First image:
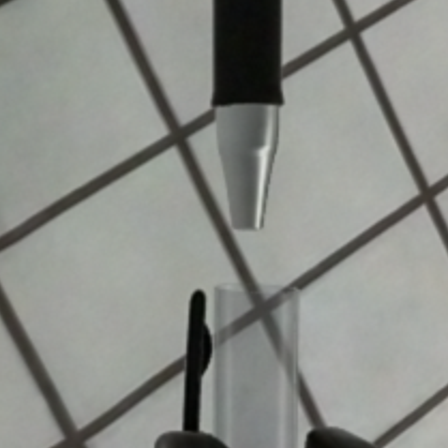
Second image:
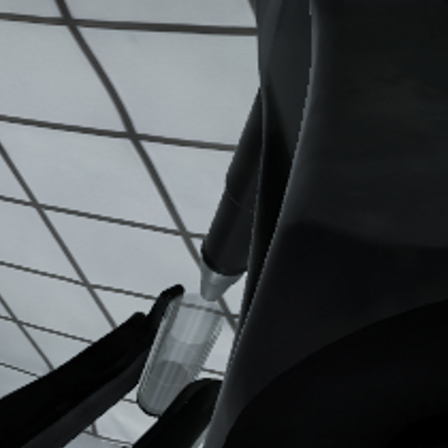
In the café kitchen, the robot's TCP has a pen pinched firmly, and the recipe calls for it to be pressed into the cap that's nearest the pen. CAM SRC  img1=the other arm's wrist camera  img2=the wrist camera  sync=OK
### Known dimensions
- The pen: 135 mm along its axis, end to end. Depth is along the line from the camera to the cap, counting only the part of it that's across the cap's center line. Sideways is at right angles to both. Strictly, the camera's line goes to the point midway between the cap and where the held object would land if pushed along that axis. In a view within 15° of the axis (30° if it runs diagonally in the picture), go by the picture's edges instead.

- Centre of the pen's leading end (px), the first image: (247, 230)
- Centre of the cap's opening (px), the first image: (255, 288)
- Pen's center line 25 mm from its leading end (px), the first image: (246, 29)
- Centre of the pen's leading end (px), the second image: (210, 292)
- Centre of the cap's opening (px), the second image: (193, 319)
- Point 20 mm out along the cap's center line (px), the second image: (213, 271)
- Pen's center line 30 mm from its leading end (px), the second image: (248, 206)
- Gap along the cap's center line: 6.8 mm
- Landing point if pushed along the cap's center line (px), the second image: (204, 308)
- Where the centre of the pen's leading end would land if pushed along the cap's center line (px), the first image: (246, 285)
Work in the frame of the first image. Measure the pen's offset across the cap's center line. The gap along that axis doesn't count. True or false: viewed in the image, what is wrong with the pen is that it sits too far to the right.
False
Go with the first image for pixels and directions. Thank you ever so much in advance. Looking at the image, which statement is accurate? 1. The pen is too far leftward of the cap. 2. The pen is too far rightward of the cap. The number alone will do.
1
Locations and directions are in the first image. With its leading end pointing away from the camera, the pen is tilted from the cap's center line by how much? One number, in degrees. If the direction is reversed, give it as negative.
-2
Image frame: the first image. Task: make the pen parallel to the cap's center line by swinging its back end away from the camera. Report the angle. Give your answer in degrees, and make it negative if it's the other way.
-2
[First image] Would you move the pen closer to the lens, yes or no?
Yes
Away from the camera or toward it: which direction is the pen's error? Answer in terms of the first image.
Away from the camera.
